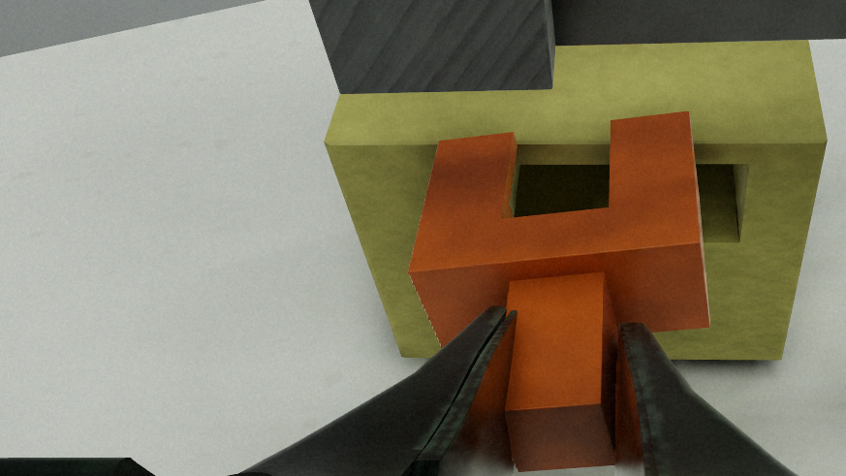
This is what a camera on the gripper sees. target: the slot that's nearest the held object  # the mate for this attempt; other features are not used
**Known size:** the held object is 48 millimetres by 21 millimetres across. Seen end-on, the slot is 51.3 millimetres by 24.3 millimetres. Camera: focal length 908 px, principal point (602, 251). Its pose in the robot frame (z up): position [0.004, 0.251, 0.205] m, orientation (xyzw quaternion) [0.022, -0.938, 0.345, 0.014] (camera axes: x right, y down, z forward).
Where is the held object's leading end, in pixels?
(571, 168)
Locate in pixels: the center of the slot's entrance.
(623, 205)
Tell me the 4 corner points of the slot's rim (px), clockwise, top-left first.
(497, 164), (749, 164), (739, 242), (510, 242)
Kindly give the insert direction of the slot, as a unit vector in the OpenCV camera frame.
[0.03, -0.76, 0.65]
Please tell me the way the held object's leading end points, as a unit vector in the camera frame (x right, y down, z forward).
[0.02, -0.70, 0.71]
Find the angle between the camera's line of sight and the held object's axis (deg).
40
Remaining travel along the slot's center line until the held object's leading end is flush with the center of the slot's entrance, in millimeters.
6 mm
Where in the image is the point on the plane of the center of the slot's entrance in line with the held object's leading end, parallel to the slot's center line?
(573, 147)
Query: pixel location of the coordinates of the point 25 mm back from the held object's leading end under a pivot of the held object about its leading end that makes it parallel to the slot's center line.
(564, 266)
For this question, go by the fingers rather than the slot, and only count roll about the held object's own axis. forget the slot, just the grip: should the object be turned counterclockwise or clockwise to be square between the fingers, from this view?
clockwise
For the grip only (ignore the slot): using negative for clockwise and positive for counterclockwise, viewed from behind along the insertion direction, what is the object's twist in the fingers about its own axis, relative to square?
10°
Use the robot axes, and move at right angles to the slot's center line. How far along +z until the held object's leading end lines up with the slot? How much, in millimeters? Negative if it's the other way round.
-16
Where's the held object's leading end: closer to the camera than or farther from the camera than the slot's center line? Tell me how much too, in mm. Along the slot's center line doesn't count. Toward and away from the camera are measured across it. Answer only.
16 mm closer
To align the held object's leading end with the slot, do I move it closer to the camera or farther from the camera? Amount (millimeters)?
16 mm farther
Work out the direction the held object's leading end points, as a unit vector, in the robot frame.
[0.01, -1.00, -0.09]
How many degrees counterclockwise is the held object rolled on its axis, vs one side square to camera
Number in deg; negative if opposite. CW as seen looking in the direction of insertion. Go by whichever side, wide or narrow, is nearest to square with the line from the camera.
13
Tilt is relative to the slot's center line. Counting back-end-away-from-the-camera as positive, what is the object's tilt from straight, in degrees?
-5 degrees
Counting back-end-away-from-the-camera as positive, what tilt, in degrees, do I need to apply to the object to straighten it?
5 degrees
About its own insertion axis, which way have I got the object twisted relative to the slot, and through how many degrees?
Counterclockwise, through 7 degrees.
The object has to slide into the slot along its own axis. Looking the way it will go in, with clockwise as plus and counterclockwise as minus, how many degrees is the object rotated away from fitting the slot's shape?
-7°
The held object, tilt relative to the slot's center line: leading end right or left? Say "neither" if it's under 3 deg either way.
neither
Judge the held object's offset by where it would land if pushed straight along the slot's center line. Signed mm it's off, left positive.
11 mm
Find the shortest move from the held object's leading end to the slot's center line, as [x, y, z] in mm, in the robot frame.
[-11.1, 0.0, -16.2]
